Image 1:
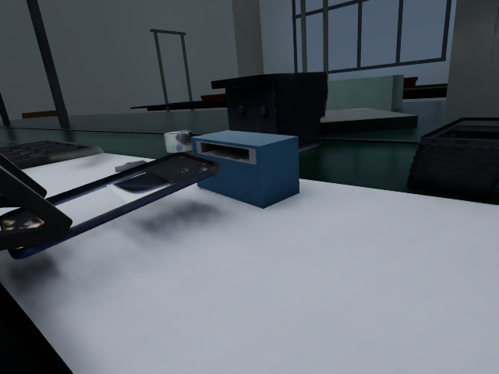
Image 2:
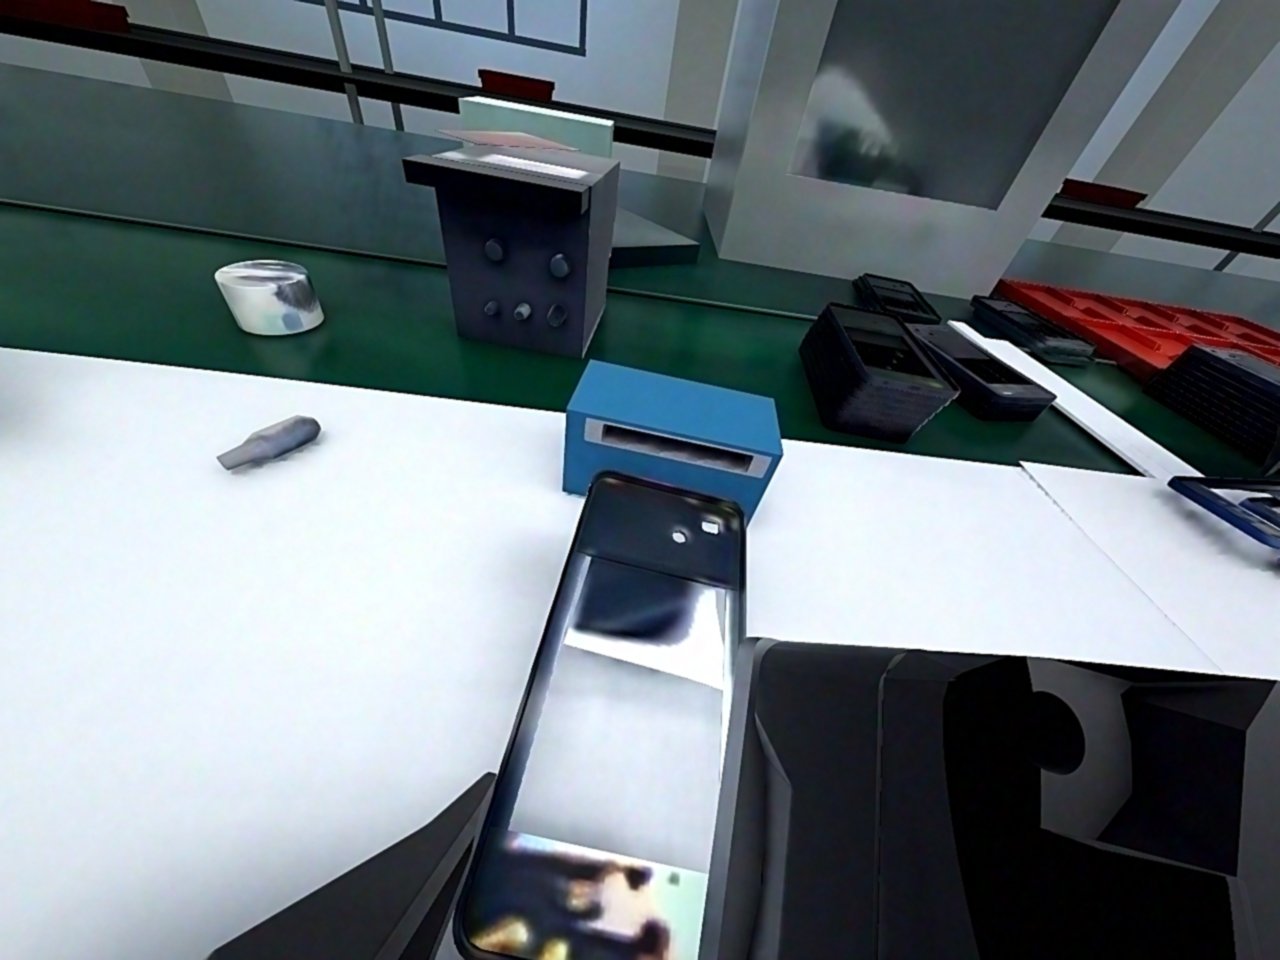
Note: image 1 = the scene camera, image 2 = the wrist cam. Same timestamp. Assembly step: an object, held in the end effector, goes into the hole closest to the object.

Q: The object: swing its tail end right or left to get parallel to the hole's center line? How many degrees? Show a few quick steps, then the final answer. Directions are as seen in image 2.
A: Leading end at [670, 488]
50 mm back along its center line: [656, 576]
If it were straight, that would be at [659, 570]
The difference has a component of 2.3 px left
At about 2.39 px/mm, that's 2.3 / 2.39 = 1.0 mm
Its tail end leans asin(1.0 / 50) = 1° that way, so its leading end points right
Answer: Right, 1 degree
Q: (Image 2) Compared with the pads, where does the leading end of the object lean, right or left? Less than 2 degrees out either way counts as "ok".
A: ok
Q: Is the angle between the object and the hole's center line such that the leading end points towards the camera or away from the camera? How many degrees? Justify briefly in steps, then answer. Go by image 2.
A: Leading end at [670, 488]
50 mm back along its center line: [656, 576]
If it were straight, that would be at [659, 570]
The difference has a component of 7.9 px away from the camera
At about 1.43 px/mm, that's 7.9 / 1.43 = 5.5 mm
Its tail end leans asin(5.5 / 50) = 6° that way, so its leading end points towards the camera
Answer: Towards, 6 degrees
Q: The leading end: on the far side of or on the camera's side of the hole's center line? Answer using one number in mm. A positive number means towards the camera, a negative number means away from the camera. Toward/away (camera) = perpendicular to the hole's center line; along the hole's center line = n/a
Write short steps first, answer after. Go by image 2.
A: Image 2: leading end at [670, 488], hole at [676, 448]
Image 1: leading end at [200, 159], hole at [222, 151]
Let g be the gap along the axis, d the offset away from image 2's camera, and s the offset to the right in image 2
s ≈ -0.5 mm
In image 2 it looks 20.1 mm out along the axis: 0.61 g + 0.79 d = 20.1
In image 1 it looks 2.9 mm across the axis (down is positive): 0.99 d + 0.13 s = 2.9
Solving: g = 29.1 mm, d = 3.0 mm
Answer: -3.0
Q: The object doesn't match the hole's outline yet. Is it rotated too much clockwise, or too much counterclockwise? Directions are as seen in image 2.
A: It's rotated too much clockwise.
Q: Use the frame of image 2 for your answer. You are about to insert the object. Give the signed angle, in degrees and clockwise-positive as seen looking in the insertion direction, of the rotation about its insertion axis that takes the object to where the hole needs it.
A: -3°
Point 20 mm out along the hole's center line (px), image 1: [207, 155]
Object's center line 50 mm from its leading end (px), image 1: [155, 177]
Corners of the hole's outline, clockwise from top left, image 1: [200, 142], [248, 149], [249, 162], [201, 153]
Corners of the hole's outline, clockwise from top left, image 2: [603, 423], [754, 455], [746, 473], [600, 441]
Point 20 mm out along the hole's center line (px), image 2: [673, 472]
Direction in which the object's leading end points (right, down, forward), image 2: [0.16, -0.73, 0.66]
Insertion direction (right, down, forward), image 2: [0.14, -0.66, 0.74]
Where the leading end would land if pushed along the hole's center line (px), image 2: [674, 452]
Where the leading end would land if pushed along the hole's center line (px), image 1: [223, 154]
